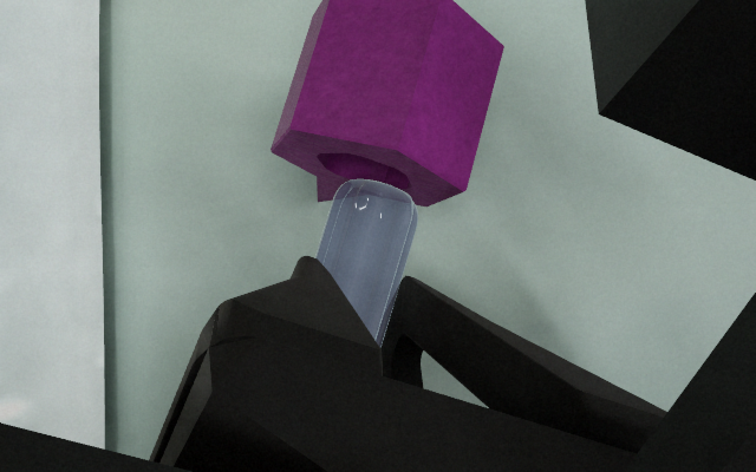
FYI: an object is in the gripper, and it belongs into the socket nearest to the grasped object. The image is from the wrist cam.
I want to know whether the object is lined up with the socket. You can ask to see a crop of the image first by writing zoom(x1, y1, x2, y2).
zoom(260, 90, 490, 320)
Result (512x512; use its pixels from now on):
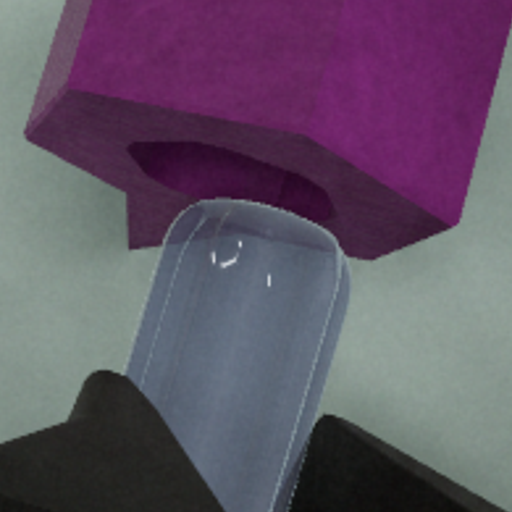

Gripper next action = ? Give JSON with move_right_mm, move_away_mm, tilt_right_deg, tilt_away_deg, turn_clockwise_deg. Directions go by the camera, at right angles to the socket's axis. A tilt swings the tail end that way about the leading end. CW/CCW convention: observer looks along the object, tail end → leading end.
{"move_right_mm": -4.6, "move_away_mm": -2.9, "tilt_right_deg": 1, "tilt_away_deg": -1, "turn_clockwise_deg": 0}

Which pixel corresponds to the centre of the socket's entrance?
(232, 182)

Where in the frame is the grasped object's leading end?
(273, 214)

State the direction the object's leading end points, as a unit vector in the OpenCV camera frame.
[0.28, -0.94, 0.18]

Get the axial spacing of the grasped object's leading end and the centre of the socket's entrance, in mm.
1.2

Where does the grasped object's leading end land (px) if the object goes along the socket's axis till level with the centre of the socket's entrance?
(277, 203)
